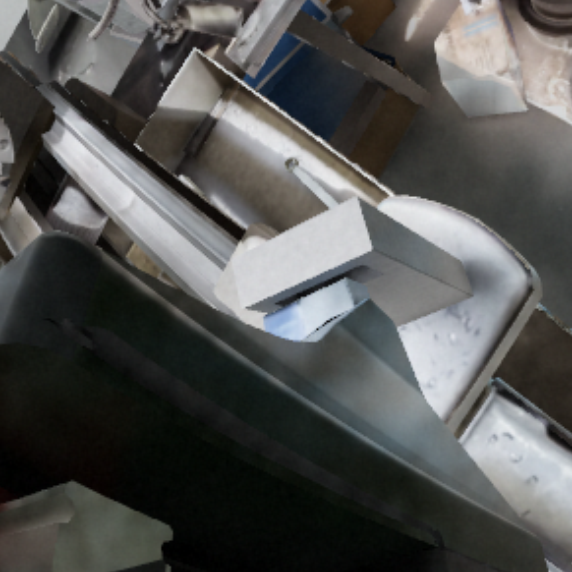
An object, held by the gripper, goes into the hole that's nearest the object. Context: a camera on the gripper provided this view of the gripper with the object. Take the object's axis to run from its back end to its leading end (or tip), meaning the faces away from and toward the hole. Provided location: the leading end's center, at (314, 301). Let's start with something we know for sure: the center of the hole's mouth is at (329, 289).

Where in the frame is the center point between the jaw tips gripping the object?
(304, 325)
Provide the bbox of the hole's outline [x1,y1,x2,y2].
[272, 264, 385, 310]
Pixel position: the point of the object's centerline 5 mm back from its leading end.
(318, 317)
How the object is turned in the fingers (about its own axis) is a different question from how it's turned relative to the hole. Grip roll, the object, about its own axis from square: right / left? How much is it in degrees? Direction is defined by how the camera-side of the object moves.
left, 0.4 deg
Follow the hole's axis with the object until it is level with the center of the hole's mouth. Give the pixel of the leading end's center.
(311, 292)
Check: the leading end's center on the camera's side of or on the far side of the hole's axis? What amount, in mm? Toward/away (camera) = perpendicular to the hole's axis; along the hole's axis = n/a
camera's side, 1.3 mm
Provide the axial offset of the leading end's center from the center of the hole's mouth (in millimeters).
2.8 mm
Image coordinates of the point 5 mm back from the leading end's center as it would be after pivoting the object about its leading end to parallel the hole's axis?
(318, 317)
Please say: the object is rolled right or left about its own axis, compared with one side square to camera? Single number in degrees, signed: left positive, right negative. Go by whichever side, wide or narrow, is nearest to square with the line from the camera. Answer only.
26.8
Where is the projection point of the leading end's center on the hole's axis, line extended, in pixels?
(331, 298)
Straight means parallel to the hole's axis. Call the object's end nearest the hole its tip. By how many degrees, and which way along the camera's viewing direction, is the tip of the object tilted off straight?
1.7° away from the camera
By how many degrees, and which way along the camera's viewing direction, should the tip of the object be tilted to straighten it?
1.7° toward the camera
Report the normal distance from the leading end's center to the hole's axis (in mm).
5.3 mm
